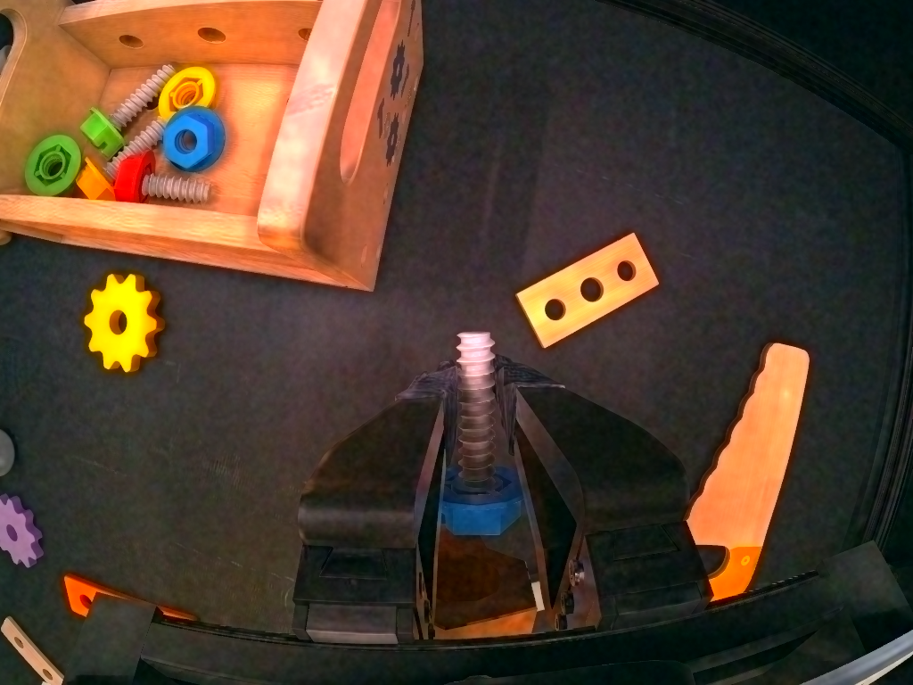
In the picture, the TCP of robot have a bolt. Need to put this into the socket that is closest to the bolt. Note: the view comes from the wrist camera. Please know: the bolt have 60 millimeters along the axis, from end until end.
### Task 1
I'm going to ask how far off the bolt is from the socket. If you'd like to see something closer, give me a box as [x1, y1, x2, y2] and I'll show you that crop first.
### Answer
[240, 235, 690, 685]
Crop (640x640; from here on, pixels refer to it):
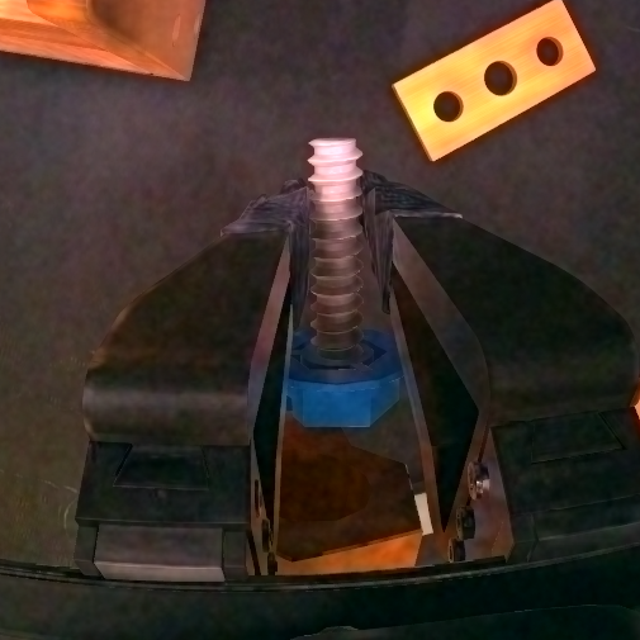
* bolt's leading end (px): (337, 403)
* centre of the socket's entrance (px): (297, 481)
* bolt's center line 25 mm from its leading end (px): (336, 301)
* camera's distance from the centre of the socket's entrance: 16.5 cm
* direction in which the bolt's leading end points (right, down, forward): [0.02, 1.00, 0.09]
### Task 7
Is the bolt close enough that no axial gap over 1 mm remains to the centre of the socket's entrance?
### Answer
no
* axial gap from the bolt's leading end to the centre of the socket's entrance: 21.0 mm
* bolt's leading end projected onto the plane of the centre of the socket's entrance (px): (324, 481)
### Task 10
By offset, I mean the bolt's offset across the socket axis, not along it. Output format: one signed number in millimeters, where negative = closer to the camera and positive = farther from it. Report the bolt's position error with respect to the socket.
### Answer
1.9
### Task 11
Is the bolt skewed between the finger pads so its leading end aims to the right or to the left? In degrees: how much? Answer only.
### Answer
1° left
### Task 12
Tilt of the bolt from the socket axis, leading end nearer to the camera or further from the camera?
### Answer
further
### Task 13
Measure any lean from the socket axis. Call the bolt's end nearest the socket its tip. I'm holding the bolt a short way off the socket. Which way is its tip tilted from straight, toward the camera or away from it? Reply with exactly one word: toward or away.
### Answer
away
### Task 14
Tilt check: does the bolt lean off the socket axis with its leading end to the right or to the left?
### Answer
right
